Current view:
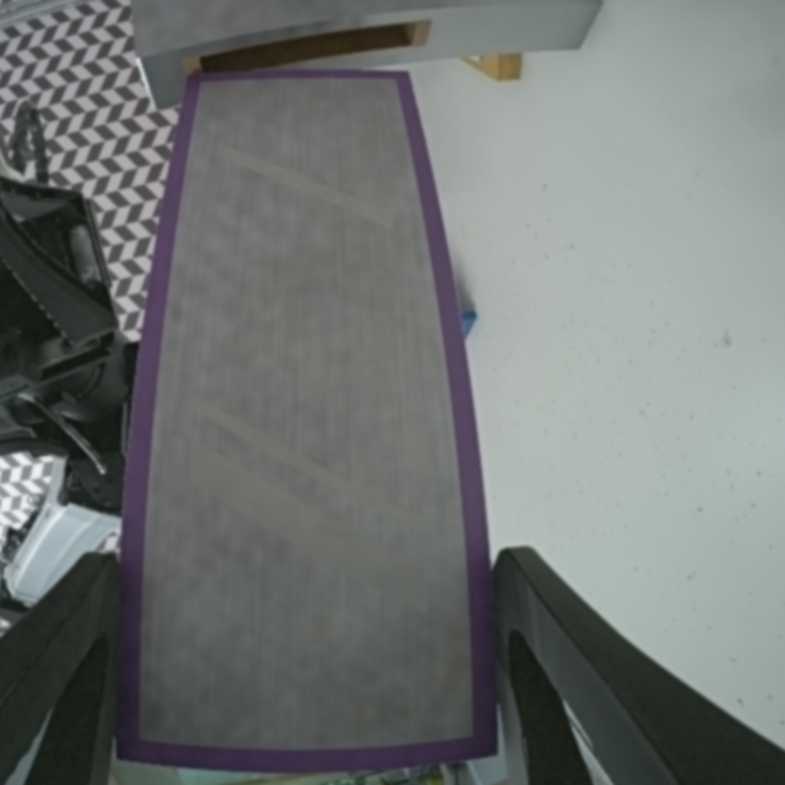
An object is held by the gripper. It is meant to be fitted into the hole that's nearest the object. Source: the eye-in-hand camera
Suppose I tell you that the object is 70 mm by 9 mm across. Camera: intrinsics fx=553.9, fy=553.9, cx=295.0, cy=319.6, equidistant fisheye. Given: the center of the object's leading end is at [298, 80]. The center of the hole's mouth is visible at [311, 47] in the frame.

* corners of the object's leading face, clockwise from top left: [187, 73], [408, 70], [405, 92], [191, 95]
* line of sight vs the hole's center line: 45 degrees
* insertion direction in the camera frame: [-0.24, -0.92, 0.32]
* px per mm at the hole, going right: 3.1
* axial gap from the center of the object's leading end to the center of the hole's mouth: 9.5 mm
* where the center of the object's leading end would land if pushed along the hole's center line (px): [291, 60]
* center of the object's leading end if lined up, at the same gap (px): [319, 67]
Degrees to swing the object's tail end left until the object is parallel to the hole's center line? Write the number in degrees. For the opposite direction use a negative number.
-10
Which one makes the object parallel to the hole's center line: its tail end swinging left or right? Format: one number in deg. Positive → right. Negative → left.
10
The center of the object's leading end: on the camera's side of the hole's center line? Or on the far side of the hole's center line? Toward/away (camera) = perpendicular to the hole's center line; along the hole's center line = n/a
far side
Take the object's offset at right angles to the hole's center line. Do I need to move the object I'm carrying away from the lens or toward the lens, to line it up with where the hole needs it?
I need to move it toward the lens.
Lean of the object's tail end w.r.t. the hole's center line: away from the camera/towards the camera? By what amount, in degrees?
towards, 13 degrees
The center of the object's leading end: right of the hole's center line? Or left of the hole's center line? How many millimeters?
left, 7.6 mm
